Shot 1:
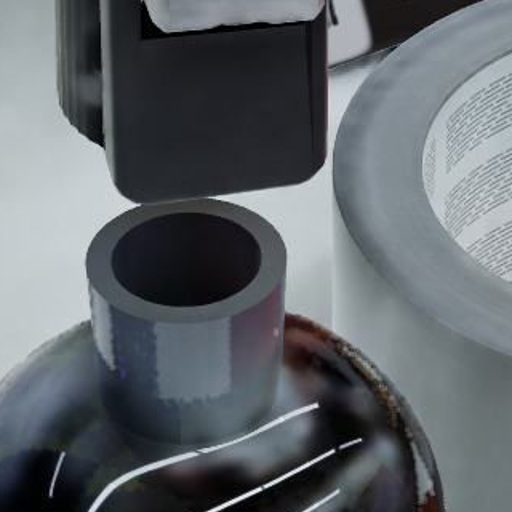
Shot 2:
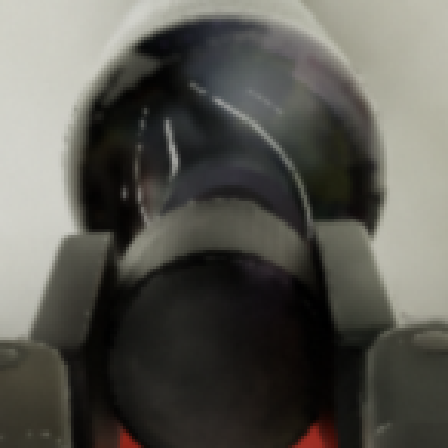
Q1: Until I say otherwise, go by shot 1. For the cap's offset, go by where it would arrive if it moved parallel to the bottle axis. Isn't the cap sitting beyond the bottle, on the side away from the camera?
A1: No
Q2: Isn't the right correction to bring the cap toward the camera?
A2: No
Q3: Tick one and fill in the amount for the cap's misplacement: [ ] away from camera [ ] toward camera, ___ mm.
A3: Toward camera, 1.9 mm
